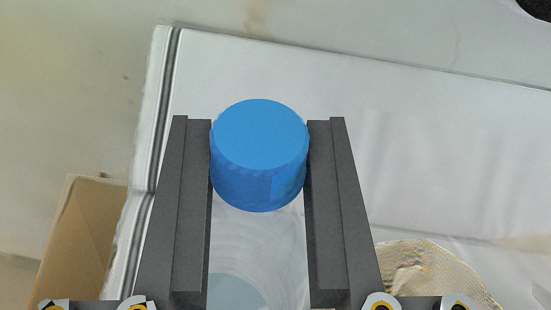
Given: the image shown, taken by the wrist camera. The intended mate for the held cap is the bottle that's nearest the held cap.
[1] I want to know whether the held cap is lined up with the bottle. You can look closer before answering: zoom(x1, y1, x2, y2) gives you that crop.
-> zoom(170, 120, 330, 280)
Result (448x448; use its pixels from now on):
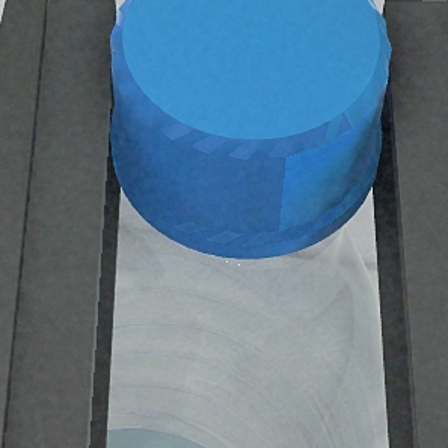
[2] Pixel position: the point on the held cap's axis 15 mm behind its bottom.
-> x=250, y=67
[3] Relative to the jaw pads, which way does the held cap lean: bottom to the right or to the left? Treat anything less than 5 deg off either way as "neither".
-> neither
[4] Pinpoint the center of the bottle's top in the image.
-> x=253, y=173
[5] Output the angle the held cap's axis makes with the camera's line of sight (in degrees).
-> 34 deg
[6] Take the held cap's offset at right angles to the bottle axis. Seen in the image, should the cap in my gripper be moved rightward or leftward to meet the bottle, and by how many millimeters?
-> Rightward, 1.9 mm
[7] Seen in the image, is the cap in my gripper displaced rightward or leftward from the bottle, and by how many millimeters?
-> Leftward, 1.9 mm
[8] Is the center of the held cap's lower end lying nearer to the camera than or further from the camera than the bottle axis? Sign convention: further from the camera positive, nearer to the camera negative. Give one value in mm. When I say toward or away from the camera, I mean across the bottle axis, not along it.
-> +1.2
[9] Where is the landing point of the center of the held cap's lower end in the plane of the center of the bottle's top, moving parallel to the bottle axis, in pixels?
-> x=241, y=161
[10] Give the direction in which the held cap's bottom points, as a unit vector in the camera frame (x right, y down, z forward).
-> [-0.06, 0.59, 0.80]
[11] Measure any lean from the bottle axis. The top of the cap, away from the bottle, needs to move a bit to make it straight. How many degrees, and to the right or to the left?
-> 7° to the right
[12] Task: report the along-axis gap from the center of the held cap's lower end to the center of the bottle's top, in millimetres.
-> 4.3 mm
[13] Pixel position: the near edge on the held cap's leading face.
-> x=213, y=256
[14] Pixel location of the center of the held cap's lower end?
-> x=246, y=142
